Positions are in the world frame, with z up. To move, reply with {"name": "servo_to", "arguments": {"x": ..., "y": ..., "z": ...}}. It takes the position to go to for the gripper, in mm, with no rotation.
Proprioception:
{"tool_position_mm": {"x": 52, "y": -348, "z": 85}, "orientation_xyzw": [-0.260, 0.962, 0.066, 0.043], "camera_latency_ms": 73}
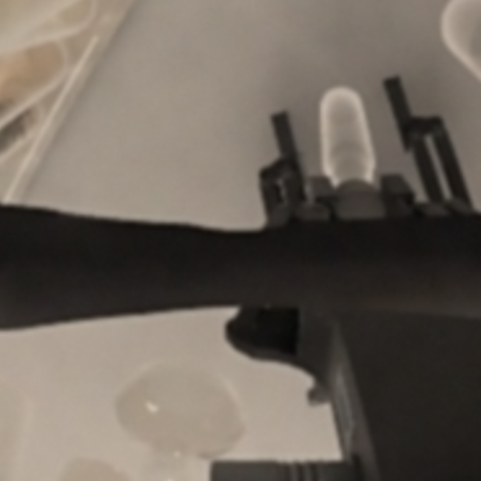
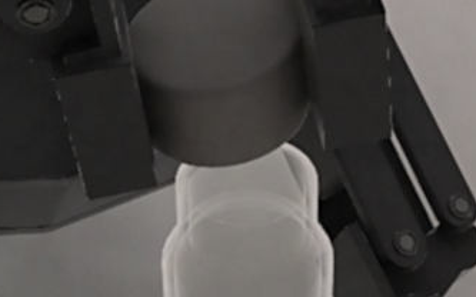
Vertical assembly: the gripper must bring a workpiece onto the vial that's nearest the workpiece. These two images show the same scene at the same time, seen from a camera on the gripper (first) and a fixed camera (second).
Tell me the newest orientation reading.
[-0.260, 0.962, 0.066, 0.043]
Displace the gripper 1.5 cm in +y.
{"name": "servo_to", "arguments": {"x": 52, "y": -333, "z": 85}}
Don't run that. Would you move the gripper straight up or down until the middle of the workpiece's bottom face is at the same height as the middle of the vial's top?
{"name": "servo_to", "arguments": {"x": 52, "y": -348, "z": 82}}
